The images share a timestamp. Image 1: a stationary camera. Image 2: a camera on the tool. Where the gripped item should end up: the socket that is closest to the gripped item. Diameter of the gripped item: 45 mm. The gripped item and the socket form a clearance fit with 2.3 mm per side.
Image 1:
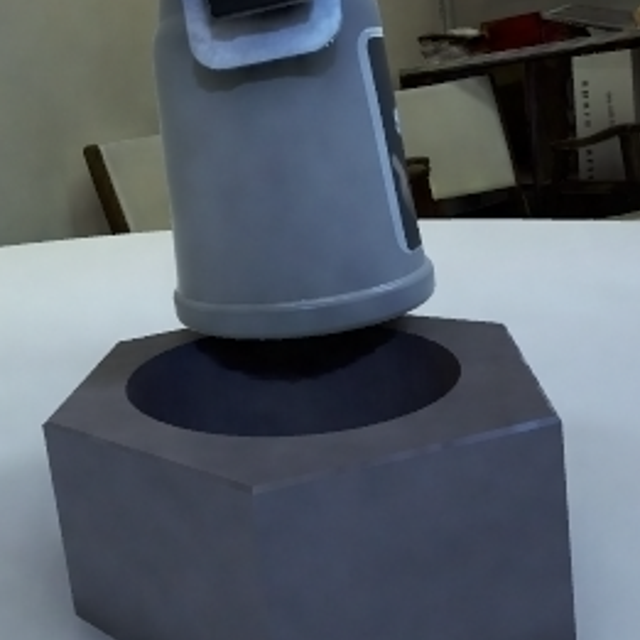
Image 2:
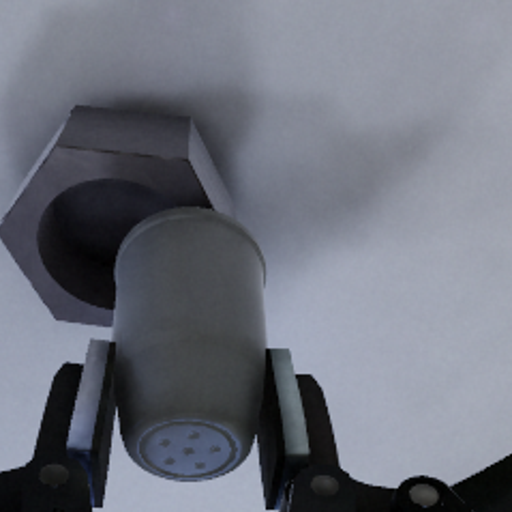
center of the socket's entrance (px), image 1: (282, 369)
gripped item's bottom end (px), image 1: (300, 302)
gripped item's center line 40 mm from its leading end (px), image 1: (267, 83)
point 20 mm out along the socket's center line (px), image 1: (267, 245)
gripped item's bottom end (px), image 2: (190, 269)
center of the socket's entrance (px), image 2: (115, 249)
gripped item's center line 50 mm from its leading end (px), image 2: (188, 383)
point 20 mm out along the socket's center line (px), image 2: (107, 288)
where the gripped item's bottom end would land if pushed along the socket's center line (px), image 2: (190, 260)
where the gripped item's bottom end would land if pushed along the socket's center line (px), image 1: (303, 325)
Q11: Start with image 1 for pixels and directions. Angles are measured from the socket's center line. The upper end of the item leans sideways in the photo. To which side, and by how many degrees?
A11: Left, 2°
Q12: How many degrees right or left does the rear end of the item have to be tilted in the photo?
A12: 2° right.
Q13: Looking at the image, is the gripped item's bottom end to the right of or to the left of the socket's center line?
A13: right
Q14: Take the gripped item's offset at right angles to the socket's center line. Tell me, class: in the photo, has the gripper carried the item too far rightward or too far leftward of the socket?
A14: It has carried it too far rightward.
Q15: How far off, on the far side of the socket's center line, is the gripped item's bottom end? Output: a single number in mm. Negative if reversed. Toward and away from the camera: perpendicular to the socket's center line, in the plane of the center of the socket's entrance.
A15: 22.9
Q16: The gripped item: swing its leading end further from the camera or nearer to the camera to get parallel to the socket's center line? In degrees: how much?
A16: 0°
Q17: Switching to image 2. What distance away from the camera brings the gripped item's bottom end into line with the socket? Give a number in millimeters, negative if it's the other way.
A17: -0.8
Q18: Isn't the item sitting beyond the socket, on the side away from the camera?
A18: Yes
